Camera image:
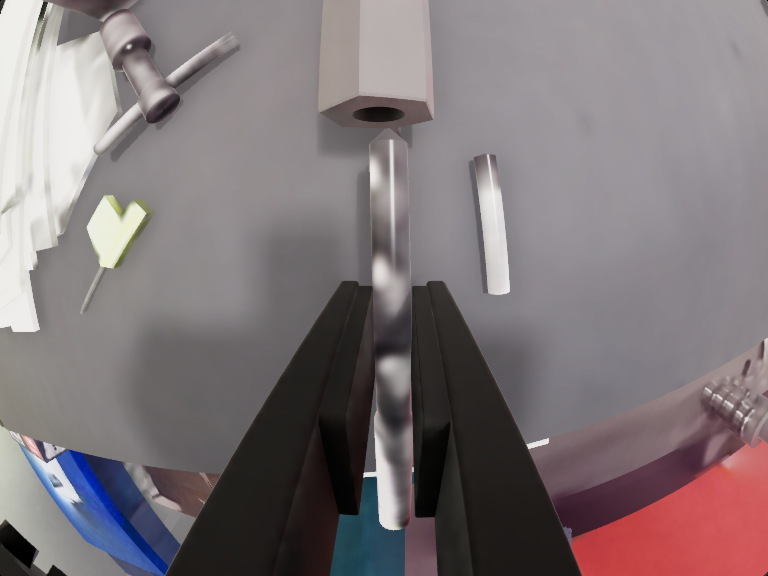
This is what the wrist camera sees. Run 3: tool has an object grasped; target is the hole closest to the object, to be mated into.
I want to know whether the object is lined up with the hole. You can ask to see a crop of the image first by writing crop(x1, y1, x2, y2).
crop(260, 40, 510, 290)
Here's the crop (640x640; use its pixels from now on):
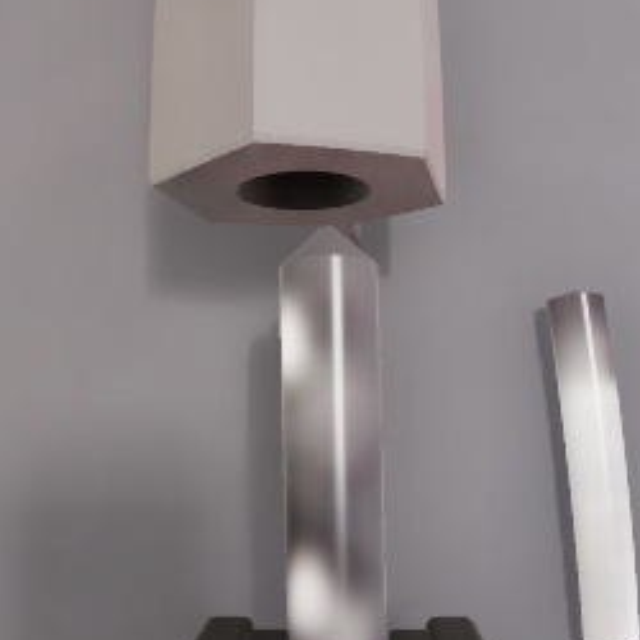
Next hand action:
Move the object 2 mm left and 2 mm away from the camera. Then guide it straight in.
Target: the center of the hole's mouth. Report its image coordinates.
(303, 191)
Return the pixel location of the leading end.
(327, 227)
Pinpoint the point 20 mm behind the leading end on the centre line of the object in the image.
(333, 463)
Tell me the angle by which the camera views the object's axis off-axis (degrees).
74
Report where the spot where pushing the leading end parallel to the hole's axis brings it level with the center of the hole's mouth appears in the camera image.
(327, 185)
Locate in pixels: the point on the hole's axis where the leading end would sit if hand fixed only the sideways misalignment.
(303, 232)
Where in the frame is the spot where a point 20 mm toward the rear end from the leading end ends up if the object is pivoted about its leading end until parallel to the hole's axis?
(329, 463)
